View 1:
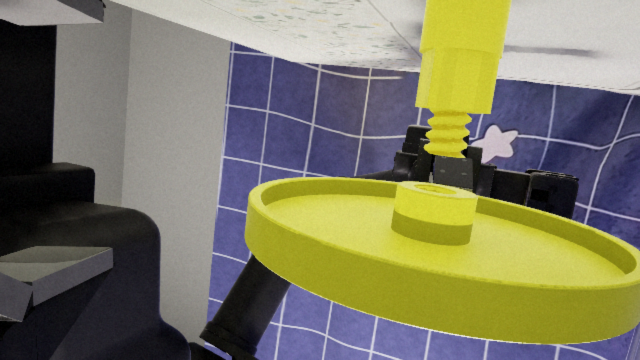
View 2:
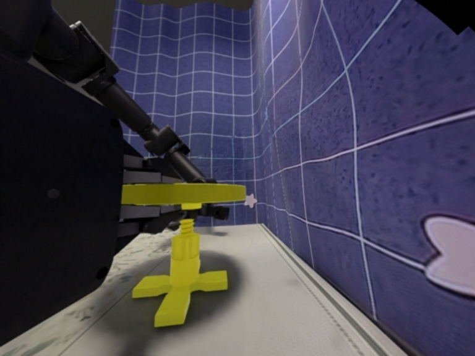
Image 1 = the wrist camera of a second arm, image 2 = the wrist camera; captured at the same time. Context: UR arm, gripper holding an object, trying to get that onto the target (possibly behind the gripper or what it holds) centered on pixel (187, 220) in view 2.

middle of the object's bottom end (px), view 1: (437, 189)
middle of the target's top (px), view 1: (445, 154)
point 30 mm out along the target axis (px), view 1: (437, 209)
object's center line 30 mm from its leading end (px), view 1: (427, 244)
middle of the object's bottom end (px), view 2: (188, 208)
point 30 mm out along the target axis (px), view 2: (187, 201)
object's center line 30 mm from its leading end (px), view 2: (188, 190)
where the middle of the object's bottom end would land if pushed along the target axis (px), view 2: (188, 219)
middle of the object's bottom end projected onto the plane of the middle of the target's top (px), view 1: (442, 155)
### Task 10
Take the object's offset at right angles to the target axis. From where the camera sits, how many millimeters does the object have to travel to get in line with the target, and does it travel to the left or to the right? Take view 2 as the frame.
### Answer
1.7 mm, to the left
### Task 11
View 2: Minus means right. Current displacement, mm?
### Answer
-1.7 mm
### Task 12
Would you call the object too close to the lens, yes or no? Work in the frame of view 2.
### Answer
No
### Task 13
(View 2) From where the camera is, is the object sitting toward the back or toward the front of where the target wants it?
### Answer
back
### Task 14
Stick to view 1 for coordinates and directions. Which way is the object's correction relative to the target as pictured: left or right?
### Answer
Right
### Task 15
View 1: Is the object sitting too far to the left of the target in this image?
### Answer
Yes
